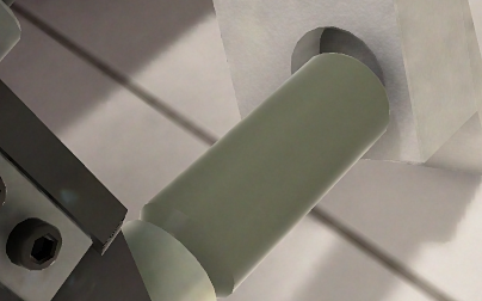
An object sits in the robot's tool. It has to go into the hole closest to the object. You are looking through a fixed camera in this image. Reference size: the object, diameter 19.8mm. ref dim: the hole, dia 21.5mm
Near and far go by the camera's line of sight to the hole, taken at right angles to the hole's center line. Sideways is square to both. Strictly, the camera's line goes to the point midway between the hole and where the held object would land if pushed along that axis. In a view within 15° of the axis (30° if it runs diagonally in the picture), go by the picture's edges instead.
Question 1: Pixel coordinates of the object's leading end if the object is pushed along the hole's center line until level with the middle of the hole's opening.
(361, 85)

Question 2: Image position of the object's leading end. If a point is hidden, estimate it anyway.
(352, 91)

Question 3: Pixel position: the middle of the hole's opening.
(336, 78)

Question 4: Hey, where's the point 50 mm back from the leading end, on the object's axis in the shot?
(172, 264)

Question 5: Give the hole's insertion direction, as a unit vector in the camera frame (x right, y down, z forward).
[0.44, -0.36, 0.82]

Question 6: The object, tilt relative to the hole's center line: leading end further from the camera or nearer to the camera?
Nearer

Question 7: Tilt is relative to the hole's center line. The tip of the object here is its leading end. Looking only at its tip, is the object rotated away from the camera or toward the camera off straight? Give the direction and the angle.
Toward the camera, 14°

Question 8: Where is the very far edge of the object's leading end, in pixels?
(326, 108)

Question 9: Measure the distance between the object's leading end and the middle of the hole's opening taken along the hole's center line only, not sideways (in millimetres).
4 mm

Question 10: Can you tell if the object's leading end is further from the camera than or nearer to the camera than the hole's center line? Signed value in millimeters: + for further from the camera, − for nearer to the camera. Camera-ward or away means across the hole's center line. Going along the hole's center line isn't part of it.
-4

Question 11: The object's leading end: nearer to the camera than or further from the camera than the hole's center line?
Nearer

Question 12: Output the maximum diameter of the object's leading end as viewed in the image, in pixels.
99 px

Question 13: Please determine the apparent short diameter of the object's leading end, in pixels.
61 px
